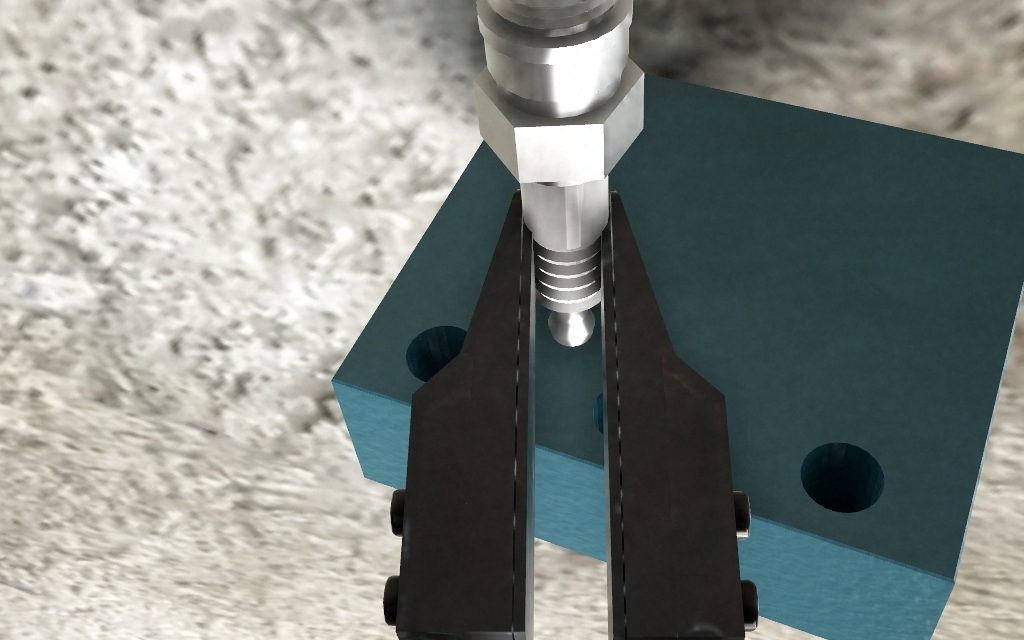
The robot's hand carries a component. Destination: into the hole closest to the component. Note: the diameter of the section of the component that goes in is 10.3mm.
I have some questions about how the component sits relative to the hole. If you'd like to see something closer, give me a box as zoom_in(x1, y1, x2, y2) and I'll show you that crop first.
zoom_in(360, 120, 730, 490)
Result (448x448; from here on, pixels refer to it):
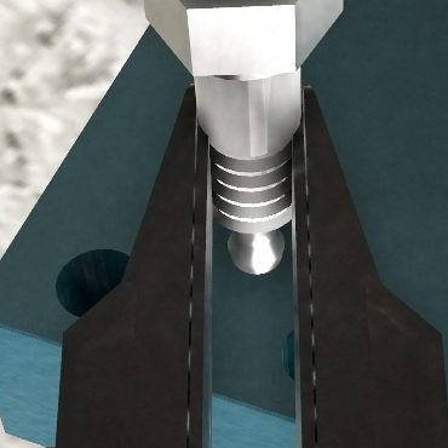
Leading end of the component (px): (256, 254)
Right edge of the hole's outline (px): (375, 352)
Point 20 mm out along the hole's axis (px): (326, 249)
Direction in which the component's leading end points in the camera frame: [0.07, 0.63, 0.77]
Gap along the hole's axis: 14 mm
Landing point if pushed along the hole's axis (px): (262, 329)
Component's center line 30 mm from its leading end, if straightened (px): (242, 63)

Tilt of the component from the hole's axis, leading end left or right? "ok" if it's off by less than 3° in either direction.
ok

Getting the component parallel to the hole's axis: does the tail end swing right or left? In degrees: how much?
Left, 1°

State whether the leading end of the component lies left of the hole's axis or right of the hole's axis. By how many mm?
Left, 8 mm

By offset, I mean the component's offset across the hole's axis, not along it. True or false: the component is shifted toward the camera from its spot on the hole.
False

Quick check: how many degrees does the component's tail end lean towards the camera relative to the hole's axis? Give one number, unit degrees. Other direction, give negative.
-1
